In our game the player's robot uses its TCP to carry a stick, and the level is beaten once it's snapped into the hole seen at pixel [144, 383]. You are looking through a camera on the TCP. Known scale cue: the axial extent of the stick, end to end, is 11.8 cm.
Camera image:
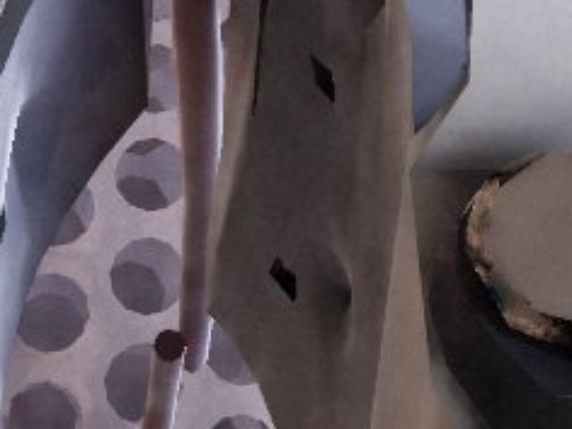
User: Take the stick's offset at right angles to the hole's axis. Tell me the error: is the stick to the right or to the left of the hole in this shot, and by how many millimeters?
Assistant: To the right, 4.1 millimeters

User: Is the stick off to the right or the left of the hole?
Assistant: It's off to the right.

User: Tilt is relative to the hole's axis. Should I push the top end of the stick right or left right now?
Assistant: Right

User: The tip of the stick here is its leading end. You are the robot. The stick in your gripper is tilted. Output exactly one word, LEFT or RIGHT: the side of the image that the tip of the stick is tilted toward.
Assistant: RIGHT

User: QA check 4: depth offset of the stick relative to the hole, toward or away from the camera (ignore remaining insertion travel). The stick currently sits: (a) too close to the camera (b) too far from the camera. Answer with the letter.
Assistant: a
